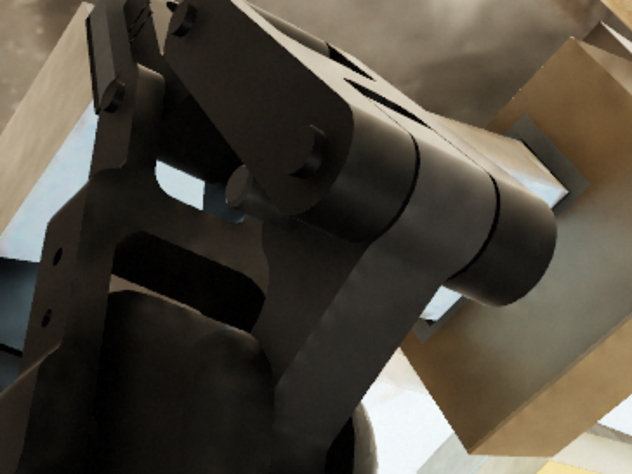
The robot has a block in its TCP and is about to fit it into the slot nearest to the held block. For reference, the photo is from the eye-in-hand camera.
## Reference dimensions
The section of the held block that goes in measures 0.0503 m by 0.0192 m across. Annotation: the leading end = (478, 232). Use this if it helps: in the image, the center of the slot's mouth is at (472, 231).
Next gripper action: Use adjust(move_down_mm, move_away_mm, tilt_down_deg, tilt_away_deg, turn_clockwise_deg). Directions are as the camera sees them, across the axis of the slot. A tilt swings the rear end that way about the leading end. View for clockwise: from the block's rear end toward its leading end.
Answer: adjust(-0.1, 4.2, 0, 1, 1)
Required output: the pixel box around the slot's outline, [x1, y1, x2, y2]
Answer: [387, 132, 570, 327]
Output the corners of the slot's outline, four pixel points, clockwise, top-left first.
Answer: (516, 132), (570, 192), (430, 327), (387, 264)
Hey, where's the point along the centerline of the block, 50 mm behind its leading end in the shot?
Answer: (356, 205)
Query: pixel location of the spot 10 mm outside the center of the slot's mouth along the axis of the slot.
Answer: (449, 226)
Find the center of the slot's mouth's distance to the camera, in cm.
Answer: 31.2 cm
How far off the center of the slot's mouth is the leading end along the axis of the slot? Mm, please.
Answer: 3.2 mm
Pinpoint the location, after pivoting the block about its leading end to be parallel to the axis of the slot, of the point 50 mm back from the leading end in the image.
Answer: (354, 205)
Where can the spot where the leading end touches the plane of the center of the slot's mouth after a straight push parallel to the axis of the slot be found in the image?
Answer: (485, 234)
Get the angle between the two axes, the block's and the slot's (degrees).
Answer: 1°
